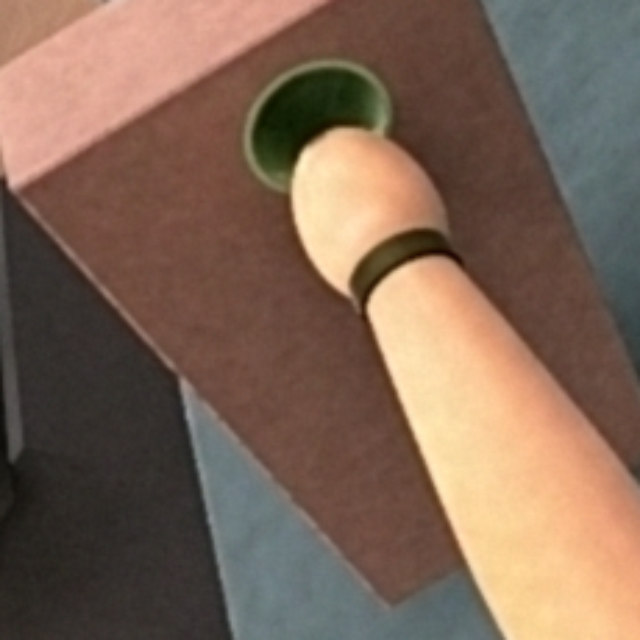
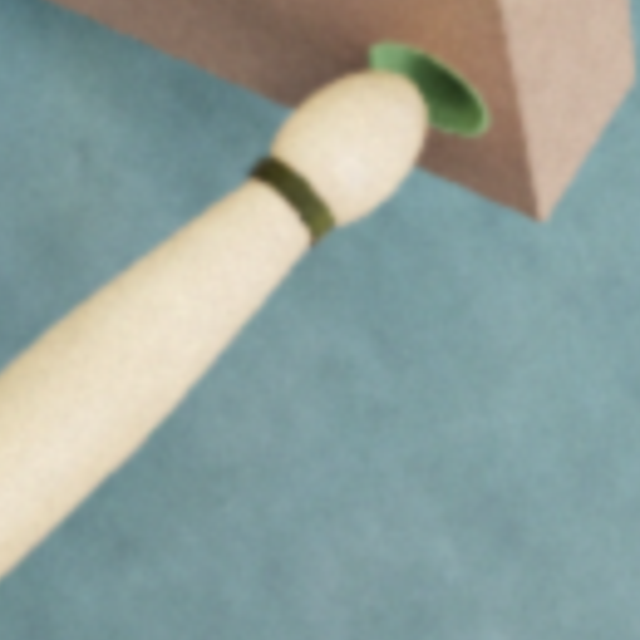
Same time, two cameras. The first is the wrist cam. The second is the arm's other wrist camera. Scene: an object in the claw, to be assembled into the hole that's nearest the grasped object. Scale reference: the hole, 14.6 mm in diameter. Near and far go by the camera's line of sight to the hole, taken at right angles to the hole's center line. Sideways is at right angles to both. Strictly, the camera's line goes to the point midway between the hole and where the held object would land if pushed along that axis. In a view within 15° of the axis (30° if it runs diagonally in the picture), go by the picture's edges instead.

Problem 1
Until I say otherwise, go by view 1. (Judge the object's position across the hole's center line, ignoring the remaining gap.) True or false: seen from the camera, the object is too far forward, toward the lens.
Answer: False
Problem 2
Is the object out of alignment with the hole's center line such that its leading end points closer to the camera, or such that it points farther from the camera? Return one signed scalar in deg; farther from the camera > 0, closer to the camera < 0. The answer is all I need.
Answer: -13
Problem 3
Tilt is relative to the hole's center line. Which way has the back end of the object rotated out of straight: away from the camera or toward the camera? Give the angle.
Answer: Away from the camera, 13°
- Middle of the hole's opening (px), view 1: (319, 130)
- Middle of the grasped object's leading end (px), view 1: (326, 146)
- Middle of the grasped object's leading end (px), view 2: (412, 87)
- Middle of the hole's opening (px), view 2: (428, 89)
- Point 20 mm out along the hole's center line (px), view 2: (333, 227)
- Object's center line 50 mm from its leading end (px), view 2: (84, 395)
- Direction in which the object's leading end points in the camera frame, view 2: [0.70, -0.64, 0.31]
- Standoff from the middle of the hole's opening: 0.6 mm
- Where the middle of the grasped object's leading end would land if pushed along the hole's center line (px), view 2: (414, 83)
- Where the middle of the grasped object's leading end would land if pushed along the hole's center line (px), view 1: (325, 143)
